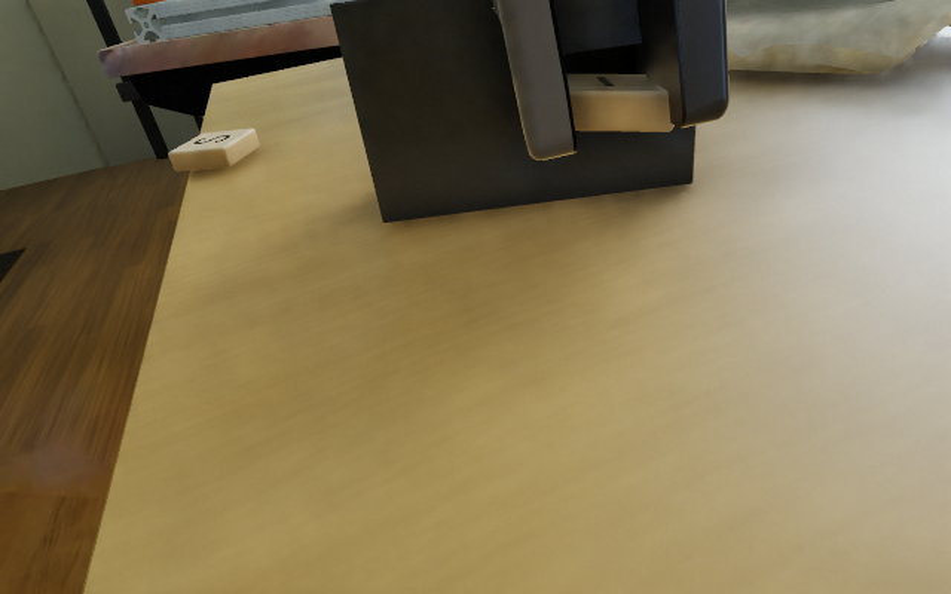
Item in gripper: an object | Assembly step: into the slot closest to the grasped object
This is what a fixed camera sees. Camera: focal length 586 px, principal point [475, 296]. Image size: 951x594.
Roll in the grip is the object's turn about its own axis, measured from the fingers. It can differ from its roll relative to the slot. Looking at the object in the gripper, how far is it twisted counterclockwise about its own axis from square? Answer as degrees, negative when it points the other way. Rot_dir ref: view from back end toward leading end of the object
-14
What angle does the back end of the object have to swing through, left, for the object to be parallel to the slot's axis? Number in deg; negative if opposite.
-1
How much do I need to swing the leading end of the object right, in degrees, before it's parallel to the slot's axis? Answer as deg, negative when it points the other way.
-1
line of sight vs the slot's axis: 15°
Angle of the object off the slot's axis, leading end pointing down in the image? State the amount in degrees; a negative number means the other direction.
4
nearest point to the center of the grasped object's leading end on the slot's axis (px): [593, 77]
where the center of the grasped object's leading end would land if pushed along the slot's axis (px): [592, 88]
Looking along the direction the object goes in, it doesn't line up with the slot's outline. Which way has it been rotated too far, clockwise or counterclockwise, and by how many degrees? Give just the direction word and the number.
clockwise 8
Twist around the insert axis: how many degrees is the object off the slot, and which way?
8°, clockwise
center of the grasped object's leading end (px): [594, 91]
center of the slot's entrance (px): [591, 74]
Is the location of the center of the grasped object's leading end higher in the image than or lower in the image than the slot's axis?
lower
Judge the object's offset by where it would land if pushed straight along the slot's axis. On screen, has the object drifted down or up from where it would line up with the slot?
Down
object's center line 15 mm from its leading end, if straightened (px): [610, 113]
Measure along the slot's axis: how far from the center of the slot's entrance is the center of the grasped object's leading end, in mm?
Hard to tell from nearly end-on: about 0 to 12 mm. A look from the side would settle it.
